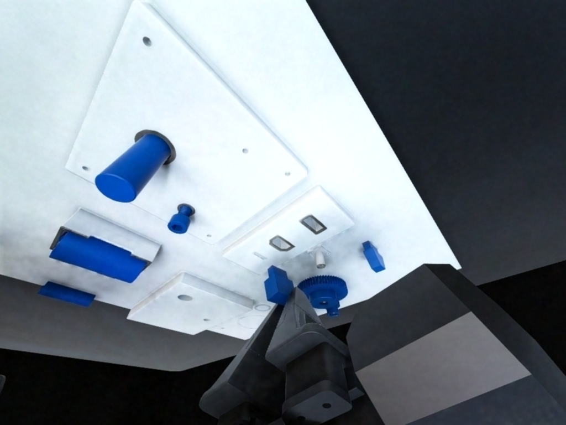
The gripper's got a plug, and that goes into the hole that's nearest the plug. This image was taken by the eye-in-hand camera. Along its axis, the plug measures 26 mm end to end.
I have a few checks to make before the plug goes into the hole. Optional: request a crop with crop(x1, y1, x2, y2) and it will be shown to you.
crop(230, 230, 330, 330)
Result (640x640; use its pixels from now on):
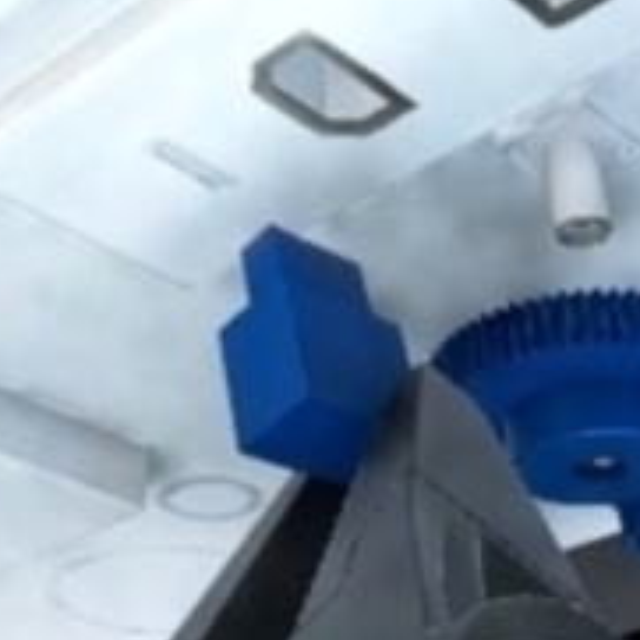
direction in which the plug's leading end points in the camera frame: [-0.21, -0.58, 0.78]
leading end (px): (296, 262)
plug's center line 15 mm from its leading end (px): (318, 360)
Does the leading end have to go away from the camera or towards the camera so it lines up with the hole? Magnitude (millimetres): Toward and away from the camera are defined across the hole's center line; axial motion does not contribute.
7 mm towards
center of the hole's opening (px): (325, 91)
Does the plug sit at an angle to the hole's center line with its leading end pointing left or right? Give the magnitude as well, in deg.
11° left
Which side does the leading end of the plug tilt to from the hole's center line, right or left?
left
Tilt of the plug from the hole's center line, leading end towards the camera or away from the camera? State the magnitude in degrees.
7° away
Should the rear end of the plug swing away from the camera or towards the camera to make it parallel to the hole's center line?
away
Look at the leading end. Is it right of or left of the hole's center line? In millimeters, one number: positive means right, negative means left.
-4
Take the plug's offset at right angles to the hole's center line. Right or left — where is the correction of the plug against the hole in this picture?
Right
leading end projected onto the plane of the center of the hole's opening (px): (297, 124)
